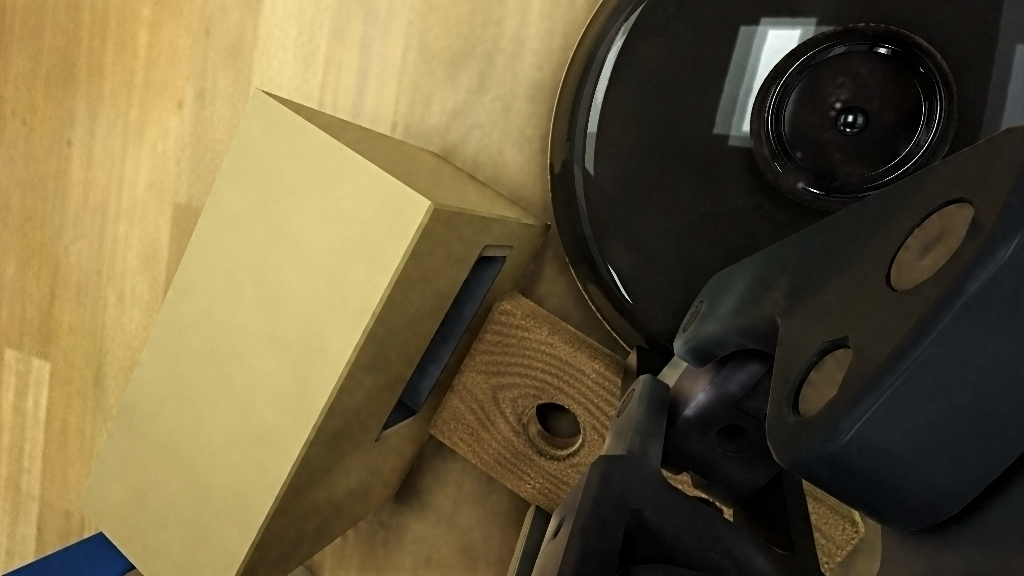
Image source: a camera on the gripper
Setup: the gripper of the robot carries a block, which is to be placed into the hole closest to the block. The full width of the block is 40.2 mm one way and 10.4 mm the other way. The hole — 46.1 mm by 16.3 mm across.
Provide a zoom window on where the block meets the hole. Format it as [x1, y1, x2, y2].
[340, 180, 670, 510]
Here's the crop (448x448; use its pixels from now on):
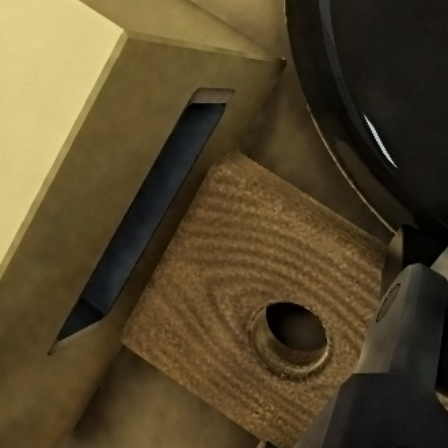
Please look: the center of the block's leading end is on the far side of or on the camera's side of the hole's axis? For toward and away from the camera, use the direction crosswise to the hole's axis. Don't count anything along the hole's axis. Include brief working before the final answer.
Leading end at [173, 245], hole at [143, 220]
Gap along the axis ≈ 3.8 mm
Pushed straight in, it lands at [157, 233]
Its miss has a component of 18.5 px away from the camera
Scale that way ≈ 1.65 px/mm
Offset = 18.5 / 1.65 = 11.2 mm
So: far side
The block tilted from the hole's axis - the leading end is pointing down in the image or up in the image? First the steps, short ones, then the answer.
Leading end at [173, 245]
30 mm back along its center line: [316, 339]
If it were straight, that would be at [311, 346]
The difference has a component of 8.1 px up in the image
At about 5.9 px/mm, that's 8.1 / 5.9 = 1.4 mm
Its rear end leans asin(1.4 / 30) = 3° that way, so its leading end points down in the image
So: down
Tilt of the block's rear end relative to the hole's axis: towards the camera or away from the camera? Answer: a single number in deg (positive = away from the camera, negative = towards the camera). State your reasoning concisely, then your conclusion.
If it were straight, the block would be seen about 75° from end-on
It's seen about 81° from end-on
Its rear end leans 81 - 75 = 6° away from the camera, so its leading end points towards the camera
So: +6
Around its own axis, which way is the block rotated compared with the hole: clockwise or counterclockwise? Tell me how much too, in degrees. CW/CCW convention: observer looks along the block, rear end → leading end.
counterclockwise, 6 degrees
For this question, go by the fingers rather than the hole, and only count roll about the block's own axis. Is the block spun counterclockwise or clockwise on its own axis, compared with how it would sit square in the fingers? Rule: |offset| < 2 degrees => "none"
counterclockwise
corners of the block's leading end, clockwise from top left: [213, 159], [232, 146], [138, 318], [115, 341]
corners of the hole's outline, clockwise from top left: [190, 103], [227, 103], [104, 317], [55, 343]
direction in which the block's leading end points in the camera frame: [-0.84, -0.52, 0.17]
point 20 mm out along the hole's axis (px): [239, 290]
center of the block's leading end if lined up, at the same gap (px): [160, 233]
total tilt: 6 degrees
